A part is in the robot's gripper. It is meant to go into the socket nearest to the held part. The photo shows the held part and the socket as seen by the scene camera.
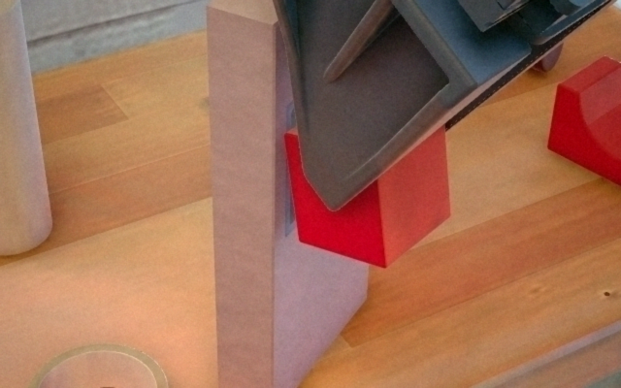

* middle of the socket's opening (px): (322, 138)
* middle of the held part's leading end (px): (325, 165)
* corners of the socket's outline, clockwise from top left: (291, 110), (354, 51), (348, 162), (289, 225)
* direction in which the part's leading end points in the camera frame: [-0.77, -0.23, 0.60]
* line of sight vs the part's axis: 53°
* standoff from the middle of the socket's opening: 5.8 mm
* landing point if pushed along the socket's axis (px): (306, 158)
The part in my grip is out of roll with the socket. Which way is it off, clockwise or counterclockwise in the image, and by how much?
Clockwise, by 2°.
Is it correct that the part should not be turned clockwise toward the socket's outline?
Yes
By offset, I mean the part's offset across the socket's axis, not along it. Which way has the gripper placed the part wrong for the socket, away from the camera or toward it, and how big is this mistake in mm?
Toward the camera, 5.9 mm.
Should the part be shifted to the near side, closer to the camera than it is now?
No
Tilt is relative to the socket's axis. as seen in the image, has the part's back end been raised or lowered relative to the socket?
it's been raised.
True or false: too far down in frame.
True
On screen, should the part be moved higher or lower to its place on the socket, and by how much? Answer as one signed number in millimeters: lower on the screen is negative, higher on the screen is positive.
+6.3 mm
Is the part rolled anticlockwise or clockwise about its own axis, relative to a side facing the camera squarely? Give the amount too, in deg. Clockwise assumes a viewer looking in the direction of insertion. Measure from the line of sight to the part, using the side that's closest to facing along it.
anticlockwise, 35°
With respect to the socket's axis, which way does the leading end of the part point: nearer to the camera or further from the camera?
further
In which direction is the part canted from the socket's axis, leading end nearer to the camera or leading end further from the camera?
further
